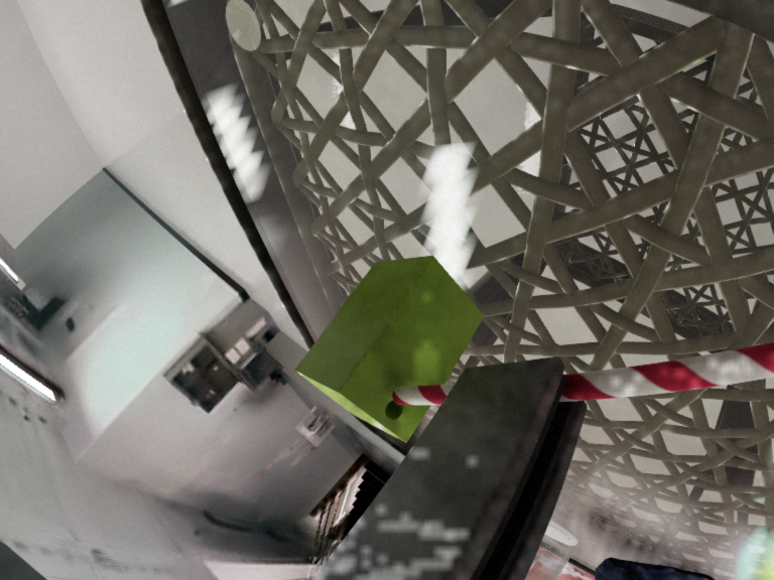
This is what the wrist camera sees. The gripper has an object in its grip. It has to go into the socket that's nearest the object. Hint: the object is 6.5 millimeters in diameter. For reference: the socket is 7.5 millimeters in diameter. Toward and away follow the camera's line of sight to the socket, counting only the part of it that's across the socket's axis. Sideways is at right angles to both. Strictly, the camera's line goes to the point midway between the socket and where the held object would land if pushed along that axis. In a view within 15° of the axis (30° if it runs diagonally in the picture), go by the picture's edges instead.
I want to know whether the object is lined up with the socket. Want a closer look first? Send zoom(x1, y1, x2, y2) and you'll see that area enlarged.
zoom(340, 330, 450, 440)
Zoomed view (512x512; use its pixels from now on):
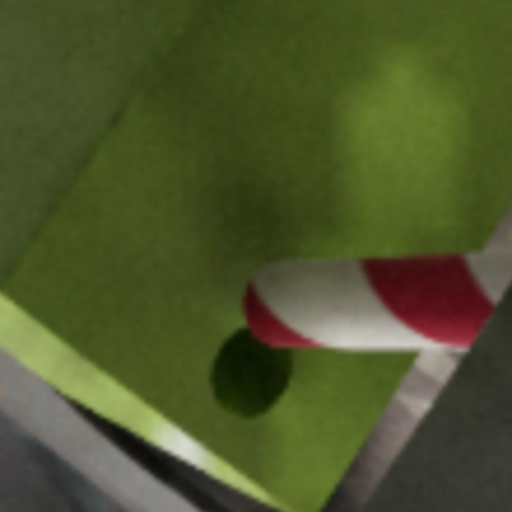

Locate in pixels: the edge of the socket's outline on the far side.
x=288, y=385

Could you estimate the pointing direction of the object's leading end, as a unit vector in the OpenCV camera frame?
[-0.59, 0.21, 0.78]

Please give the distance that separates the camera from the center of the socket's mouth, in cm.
14.4 cm

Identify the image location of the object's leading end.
x=277, y=304

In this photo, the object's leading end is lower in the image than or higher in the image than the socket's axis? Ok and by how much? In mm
6 mm higher

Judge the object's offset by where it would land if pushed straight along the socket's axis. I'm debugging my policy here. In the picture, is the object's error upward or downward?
Upward

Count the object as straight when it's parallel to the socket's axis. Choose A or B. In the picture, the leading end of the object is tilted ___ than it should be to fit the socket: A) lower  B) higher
A

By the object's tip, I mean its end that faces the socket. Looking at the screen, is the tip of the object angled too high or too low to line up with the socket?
Too low

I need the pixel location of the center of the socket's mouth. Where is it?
x=252, y=371

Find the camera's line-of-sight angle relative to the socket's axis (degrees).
38

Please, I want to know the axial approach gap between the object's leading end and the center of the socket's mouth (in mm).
2

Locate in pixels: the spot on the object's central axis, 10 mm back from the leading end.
x=363, y=303
